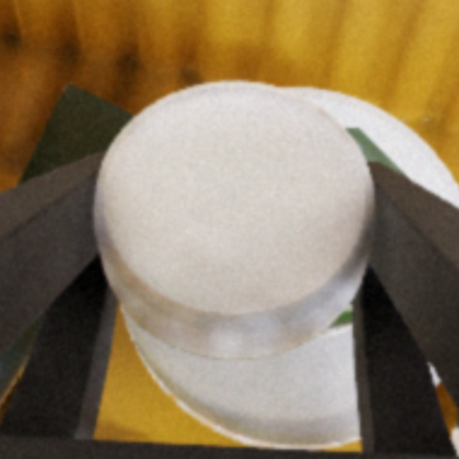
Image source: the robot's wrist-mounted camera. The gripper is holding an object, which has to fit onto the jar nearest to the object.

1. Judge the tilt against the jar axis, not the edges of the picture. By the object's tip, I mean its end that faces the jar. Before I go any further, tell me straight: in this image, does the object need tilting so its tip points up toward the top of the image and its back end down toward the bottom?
Yes
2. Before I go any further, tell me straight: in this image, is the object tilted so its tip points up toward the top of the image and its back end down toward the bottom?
No
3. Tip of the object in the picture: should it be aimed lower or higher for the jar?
higher
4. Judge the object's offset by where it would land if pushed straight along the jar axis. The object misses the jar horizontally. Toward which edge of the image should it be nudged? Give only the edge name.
right
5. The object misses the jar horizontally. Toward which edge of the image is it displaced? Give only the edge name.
left
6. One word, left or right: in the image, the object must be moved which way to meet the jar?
right
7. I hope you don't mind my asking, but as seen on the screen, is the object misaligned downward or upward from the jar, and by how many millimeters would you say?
Downward, 6.4 mm
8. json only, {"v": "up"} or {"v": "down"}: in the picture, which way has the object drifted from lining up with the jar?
{"v": "down"}
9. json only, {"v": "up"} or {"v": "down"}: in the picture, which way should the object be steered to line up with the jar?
{"v": "up"}
